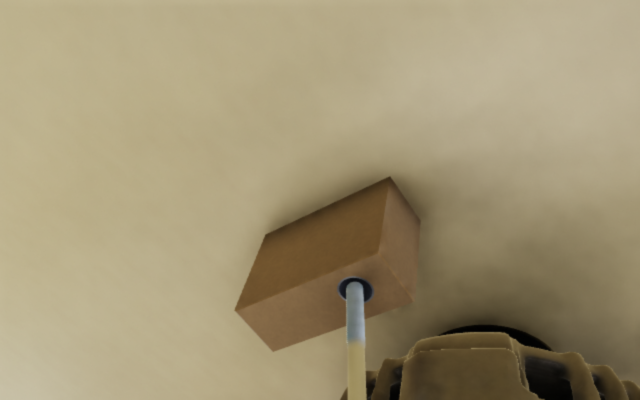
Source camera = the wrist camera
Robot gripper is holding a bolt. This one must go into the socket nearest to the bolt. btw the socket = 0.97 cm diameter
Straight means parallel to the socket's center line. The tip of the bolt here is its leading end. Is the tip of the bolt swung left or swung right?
It's swung left.

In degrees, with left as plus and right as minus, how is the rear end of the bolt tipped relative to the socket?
-7°

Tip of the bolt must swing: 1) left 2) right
2

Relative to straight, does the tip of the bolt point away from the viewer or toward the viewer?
away

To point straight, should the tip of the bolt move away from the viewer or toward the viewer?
toward

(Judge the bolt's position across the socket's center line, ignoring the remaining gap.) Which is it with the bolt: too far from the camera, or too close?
Too close to the camera, 2.1 mm.

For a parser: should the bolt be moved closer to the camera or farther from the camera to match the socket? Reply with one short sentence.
It should be moved farther from the camera.

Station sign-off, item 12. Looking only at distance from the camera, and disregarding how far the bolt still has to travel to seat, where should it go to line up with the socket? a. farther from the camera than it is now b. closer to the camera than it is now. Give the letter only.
a
